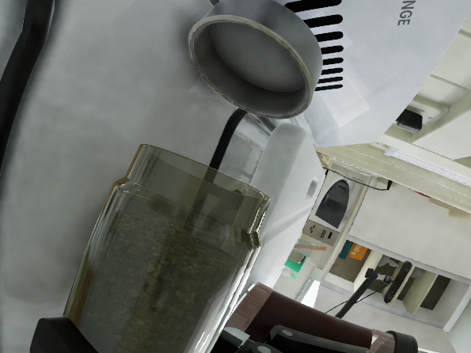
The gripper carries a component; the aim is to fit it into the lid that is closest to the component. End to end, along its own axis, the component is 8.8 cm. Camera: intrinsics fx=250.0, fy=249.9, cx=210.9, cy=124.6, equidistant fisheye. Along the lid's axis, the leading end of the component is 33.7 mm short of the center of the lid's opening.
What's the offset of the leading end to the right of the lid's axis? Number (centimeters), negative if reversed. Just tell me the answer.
0.55

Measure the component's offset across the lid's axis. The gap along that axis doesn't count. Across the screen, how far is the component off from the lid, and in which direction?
5.5 mm to the right
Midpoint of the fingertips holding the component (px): (105, 319)
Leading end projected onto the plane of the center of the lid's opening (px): (257, 87)
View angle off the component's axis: 84°
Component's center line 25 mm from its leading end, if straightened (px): (157, 248)

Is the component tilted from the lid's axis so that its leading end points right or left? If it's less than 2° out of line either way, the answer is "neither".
Left

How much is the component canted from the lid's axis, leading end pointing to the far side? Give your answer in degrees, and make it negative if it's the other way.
-4

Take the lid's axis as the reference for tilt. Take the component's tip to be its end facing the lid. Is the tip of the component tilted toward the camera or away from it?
toward
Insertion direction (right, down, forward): [0.51, -0.79, 0.34]
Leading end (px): (204, 174)

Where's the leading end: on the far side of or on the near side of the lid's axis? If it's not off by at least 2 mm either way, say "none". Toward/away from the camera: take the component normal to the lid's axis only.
Far side

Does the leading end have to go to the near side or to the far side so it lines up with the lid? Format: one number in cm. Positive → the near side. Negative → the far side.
0.30
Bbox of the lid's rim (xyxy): [192, 22, 305, 115]
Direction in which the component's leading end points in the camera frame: [0.38, -0.88, 0.29]
